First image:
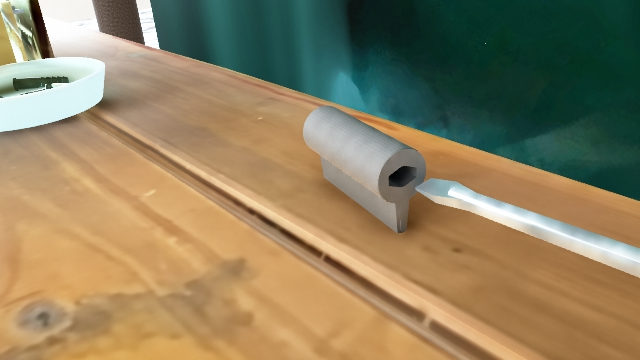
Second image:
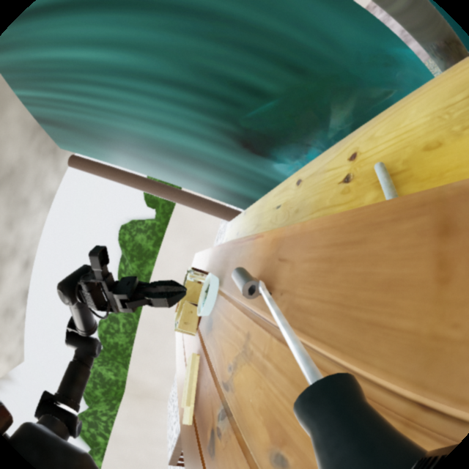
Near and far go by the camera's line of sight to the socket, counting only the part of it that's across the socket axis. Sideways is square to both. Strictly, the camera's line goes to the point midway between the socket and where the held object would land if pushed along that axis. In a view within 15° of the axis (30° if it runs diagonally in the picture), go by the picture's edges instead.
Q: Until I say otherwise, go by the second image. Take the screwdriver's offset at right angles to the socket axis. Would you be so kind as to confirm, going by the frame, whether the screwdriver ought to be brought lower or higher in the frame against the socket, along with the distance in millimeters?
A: Lower, 6 mm
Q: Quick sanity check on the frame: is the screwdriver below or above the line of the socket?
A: Above
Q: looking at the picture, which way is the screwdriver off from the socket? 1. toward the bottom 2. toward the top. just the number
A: 2
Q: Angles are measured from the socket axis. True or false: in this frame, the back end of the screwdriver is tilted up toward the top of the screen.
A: True
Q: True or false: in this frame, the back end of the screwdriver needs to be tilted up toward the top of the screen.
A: False
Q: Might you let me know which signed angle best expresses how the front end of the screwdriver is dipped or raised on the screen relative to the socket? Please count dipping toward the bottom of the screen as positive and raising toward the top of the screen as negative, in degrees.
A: +2.9°
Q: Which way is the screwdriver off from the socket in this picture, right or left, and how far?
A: Right, 8 mm
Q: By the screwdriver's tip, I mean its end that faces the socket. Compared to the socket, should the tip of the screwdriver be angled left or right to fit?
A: Left.
